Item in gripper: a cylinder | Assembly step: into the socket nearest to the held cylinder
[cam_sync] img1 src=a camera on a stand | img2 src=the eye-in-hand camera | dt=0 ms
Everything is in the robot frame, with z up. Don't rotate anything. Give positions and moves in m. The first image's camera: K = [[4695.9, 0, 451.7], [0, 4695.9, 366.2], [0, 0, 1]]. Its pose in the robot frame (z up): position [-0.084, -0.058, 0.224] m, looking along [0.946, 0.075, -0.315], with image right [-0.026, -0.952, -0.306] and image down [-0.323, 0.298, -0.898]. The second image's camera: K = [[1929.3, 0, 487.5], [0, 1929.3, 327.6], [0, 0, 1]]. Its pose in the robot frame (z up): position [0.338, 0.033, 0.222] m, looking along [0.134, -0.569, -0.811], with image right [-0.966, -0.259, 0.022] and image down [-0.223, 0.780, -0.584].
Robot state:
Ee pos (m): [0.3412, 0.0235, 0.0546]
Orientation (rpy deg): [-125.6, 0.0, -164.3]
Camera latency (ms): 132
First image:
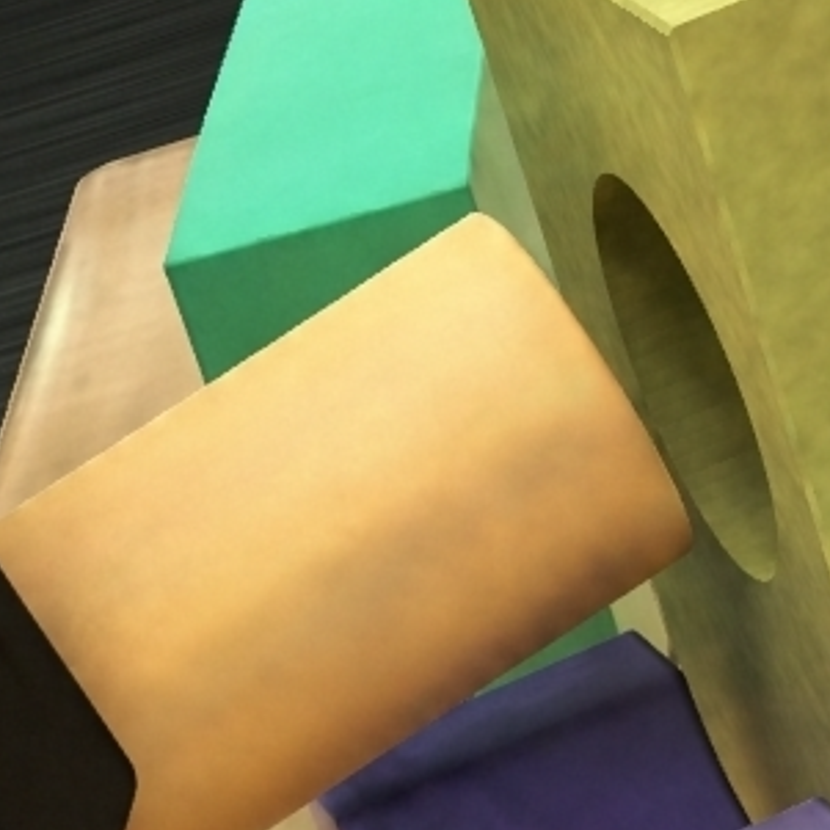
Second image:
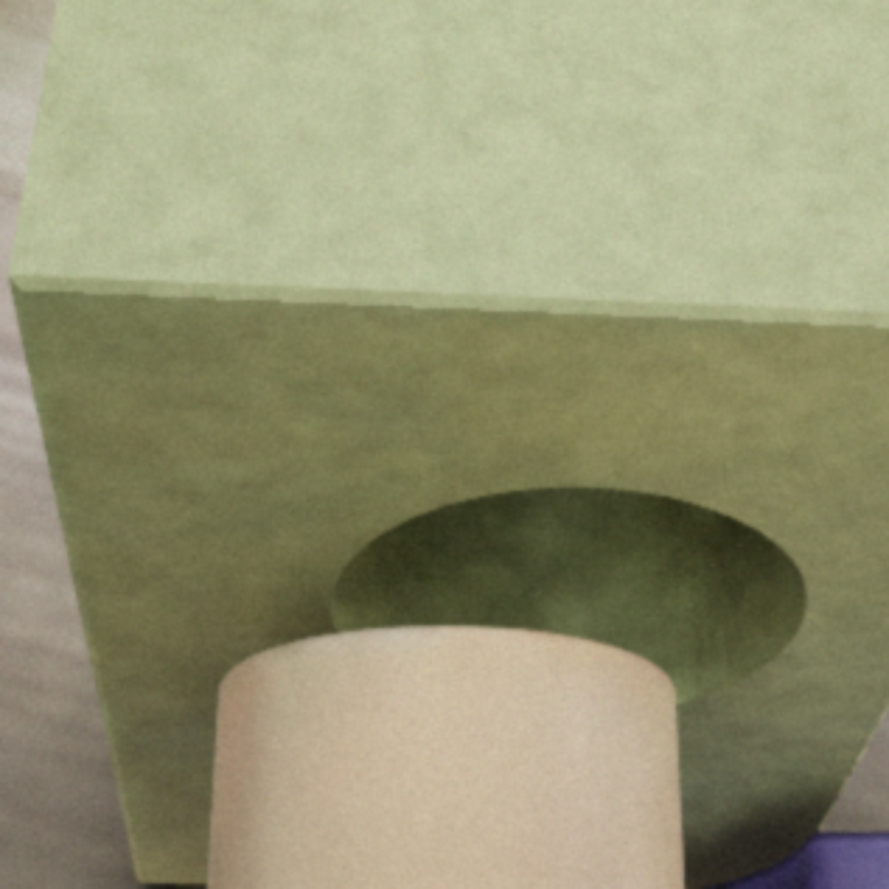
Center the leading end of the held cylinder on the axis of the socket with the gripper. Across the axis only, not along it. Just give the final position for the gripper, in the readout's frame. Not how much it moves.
[0.3312, 0.0208, 0.0546]
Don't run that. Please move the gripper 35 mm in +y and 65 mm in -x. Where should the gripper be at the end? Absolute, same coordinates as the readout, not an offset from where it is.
[0.2762, 0.0585, 0.0546]
